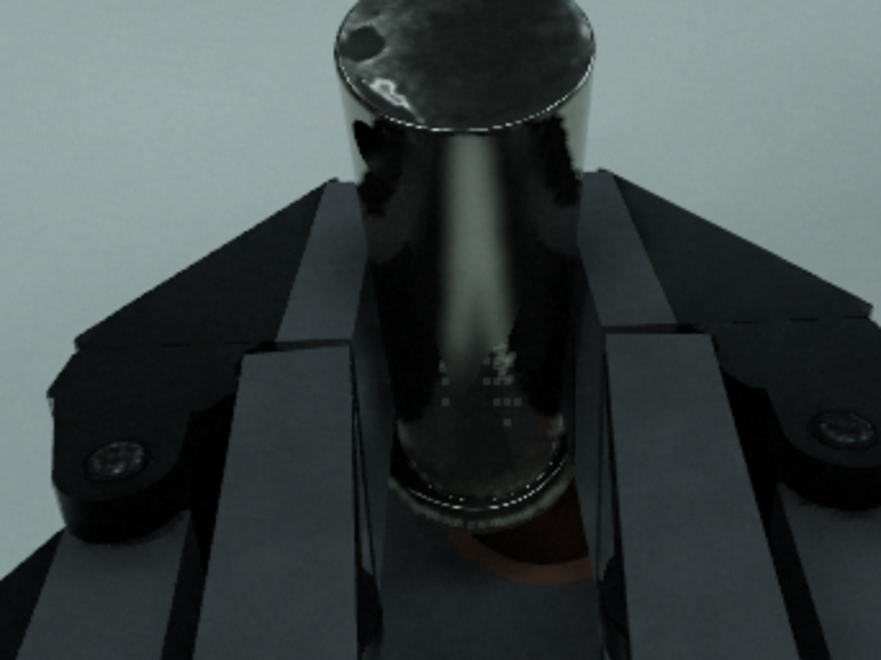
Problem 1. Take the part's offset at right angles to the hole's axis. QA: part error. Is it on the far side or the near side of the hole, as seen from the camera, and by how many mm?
Near side, 3.3 mm
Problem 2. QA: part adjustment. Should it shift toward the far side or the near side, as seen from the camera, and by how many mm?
Far side, 3.3 mm
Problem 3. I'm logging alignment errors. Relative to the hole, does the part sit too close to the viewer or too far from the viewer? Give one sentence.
It sits too close to the viewer.
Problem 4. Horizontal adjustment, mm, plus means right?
8.5 mm
